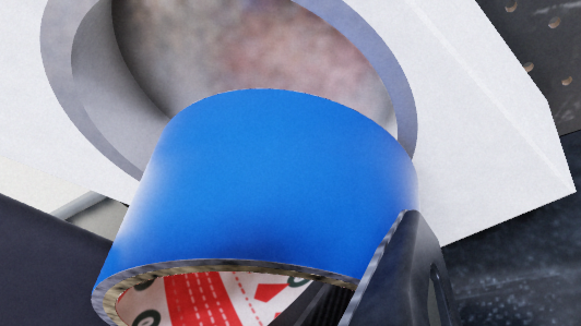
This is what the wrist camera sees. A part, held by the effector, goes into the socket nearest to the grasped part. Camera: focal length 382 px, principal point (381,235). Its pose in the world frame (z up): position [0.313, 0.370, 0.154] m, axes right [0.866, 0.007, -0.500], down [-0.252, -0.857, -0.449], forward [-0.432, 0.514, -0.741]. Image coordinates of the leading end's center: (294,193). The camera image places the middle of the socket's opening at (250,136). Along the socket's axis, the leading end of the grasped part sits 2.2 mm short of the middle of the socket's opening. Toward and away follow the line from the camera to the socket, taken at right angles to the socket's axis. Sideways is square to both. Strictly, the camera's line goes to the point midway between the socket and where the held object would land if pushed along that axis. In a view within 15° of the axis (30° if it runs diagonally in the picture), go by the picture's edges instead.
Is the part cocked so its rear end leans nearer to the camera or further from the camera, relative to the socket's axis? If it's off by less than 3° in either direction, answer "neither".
neither

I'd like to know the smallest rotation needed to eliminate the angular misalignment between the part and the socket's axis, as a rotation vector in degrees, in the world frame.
[1, 0, -1]

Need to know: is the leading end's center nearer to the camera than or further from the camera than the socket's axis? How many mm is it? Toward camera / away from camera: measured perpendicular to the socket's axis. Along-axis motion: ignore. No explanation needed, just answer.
further, 19.3 mm

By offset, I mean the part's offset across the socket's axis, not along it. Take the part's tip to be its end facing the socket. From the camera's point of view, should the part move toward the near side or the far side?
Toward the near side.

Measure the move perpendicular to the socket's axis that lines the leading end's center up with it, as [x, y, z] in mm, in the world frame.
[4.5, 0.0, 24.9]

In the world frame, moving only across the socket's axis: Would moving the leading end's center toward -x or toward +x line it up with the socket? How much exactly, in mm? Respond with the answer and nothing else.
+x, 4.5 mm

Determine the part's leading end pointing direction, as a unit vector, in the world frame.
[-0.01, 1.00, -0.01]
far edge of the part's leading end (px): (278,250)
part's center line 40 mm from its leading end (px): (277,304)
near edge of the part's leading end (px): (323,96)
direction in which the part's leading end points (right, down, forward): [0.00, -0.85, 0.53]
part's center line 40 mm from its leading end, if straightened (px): (277,305)
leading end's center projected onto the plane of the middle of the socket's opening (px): (295,187)
